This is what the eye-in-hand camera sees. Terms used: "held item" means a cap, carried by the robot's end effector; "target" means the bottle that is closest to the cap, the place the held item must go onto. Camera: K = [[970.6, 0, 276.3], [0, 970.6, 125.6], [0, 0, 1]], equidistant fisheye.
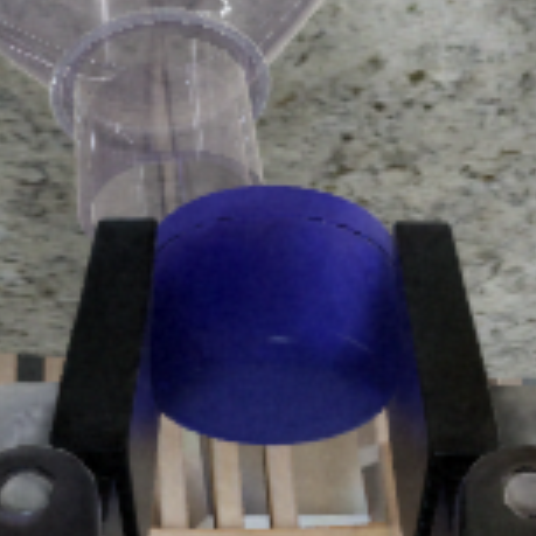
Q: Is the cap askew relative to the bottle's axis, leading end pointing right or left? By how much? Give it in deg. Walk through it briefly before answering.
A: Leading end at (271, 257)
10 mm back along its center line: (270, 329)
If it were straight, that would be at (283, 329)
The difference has a component of 13.0 px left
At about 8.64 px/mm, that's 13.0 / 8.64 = 1.5 mm
Its back end leans asin(1.5 / 10) = 9° that way, so its leading end points right
Final answer: 9 degrees right
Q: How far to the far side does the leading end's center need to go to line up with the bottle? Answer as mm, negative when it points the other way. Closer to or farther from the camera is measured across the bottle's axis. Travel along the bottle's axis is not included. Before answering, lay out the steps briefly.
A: Leading end at (271, 257), bottle at (172, 210)
Gap along the axis ≈ 12.3 mm
Pushed straight on, it lands at (257, 177)
Its miss has a component of 21.2 px to the near side
Scale that way ≈ 4.53 px/mm
Offset = 21.2 / 4.53 = 4.7 mm
Final answer: 4.7
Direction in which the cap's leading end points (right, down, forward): [0.00, -0.76, 0.65]
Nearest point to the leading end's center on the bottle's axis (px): (181, 289)
